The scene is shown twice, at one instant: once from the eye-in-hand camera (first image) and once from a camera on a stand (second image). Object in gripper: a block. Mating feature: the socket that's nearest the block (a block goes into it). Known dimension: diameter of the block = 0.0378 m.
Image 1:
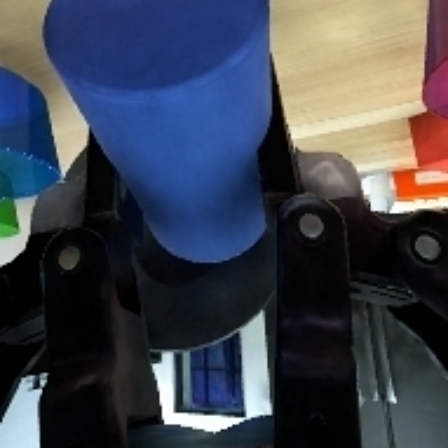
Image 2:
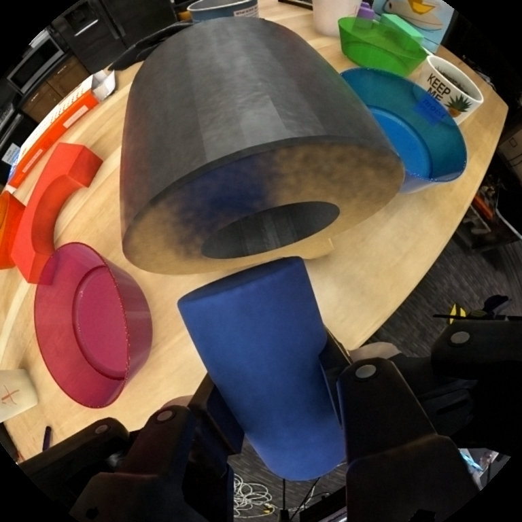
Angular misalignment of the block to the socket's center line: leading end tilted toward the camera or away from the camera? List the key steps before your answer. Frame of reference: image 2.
Leading end at (238, 276)
50 mm back along its center line: (289, 406)
If it were straight, that would be at (284, 428)
The difference has a component of 16.5 px away from the camera
At about 1.46 px/mm, that's 16.5 / 1.46 = 11.3 mm
Its tail end leans asin(11.3 / 50) = 13° that way, so its leading end points toward the camera
Answer: toward
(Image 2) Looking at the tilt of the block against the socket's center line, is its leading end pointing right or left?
left
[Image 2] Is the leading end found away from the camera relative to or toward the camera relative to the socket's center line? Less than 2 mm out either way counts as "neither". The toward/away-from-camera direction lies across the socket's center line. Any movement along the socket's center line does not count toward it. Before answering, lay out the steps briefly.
Image 2: leading end at (238, 276), socket at (272, 235)
Image 1: leading end at (209, 201), socket at (171, 218)
Let g be the gap along the axis, d the offset away from image 2's camera, and s the offset to the right in image 2
s ≈ -12.3 mm
In image 2 it looks 8.2 mm out along the axis: 0.97 g + 0.26 d + 0.03 s = 8.2
In image 1 it looks -3.1 mm out along the axis: 0.21 g + 0.75 d + 0.62 s = -3.1
Solving: g = 7.8 mm, d = 3.9 mm
Answer: away
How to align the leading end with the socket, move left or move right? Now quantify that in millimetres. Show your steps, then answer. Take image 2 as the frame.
Leading end at (238, 276), socket at (272, 235)
Gap along the axis ≈ 7.8 mm
Pushed straight in, it lands at (231, 250)
Its miss has a component of 43.6 px left
Scale that way ≈ 3.55 px/mm
Offset = 43.6 / 3.55 = 12.3 mm
Answer: right, 12.3 mm
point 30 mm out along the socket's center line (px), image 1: (155, 198)
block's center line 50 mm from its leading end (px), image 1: (180, 100)
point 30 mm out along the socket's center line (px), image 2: (303, 342)
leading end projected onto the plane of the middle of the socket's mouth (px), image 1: (210, 206)
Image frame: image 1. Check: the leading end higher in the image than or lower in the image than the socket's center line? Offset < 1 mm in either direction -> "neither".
higher
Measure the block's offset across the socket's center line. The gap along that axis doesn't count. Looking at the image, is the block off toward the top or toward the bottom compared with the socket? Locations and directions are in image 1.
It's off toward the top of the image.
